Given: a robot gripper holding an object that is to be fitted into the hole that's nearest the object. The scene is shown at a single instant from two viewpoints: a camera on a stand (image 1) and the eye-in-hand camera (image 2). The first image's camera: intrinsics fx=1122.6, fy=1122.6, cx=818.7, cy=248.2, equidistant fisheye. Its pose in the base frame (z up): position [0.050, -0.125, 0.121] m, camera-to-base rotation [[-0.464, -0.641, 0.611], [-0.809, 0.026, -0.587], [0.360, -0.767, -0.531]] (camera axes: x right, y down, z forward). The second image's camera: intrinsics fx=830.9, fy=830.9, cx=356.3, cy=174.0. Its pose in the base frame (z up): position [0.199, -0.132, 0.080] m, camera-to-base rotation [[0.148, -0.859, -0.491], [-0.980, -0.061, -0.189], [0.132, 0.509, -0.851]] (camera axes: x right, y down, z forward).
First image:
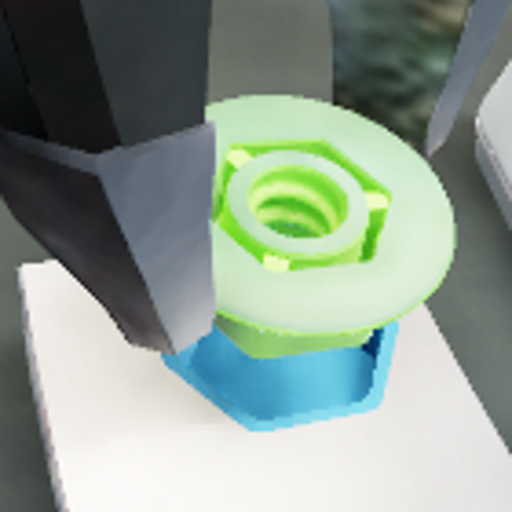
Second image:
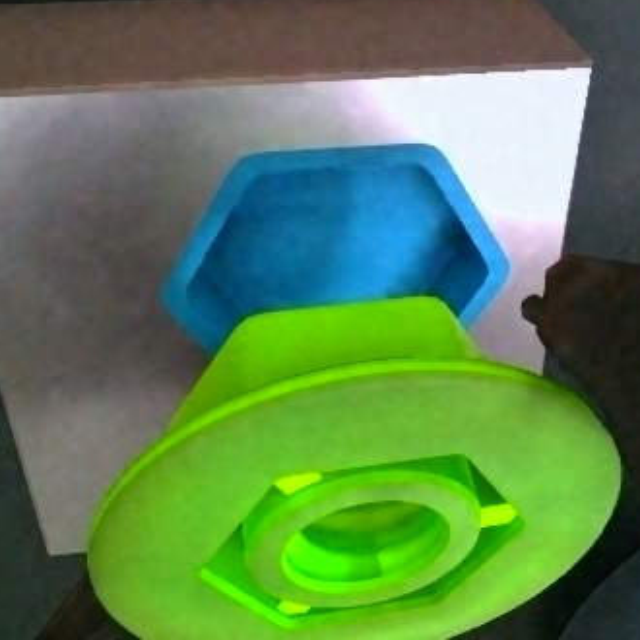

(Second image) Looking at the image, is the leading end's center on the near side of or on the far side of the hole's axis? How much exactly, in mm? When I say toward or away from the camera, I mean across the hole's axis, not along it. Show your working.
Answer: The second image: leading end at [340, 406], hole at [340, 284]
The first image: leading end at [282, 274], hole at [282, 339]
Let g be the gap along the axis, d the offset away from the second image's camera, and s the offset to the right in the second image
s ≈ -1.7 mm
In the second image it looks 9.5 mm out along the axis: 0.63 g + 0.78 d + 0.01 s = 9.5
In the first image it looks 7.5 mm out along the axis: 0.72 g - 0.62 d + 0.31 s = 7.5
Solving: g = 12.8 mm, d = 1.9 mm
Answer: 1.9 mm to the far side
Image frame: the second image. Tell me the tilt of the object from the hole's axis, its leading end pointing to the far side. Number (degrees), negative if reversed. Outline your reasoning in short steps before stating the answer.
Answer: Leading end at [340, 406]
10 mm back along its center line: [362, 523]
If it were straight, that would be at [357, 513]
The difference has a component of 11.4 px to the far side
At about 9.13 px/mm, that's 11.4 / 9.13 = 1.2 mm
Its rear end leans asin(1.2 / 10) = 7° that way, so its leading end points to the near side
Answer: -7
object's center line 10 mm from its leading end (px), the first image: [295, 212]
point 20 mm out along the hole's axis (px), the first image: [294, 212]
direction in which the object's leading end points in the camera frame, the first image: [-0.46, 0.69, 0.56]
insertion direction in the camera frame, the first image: [-0.36, 0.77, 0.53]
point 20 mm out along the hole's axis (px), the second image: [372, 458]
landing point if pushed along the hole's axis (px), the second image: [324, 303]
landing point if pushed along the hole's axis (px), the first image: [276, 352]
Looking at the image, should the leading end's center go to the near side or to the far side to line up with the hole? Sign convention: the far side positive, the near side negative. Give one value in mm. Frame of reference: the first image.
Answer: 2.5
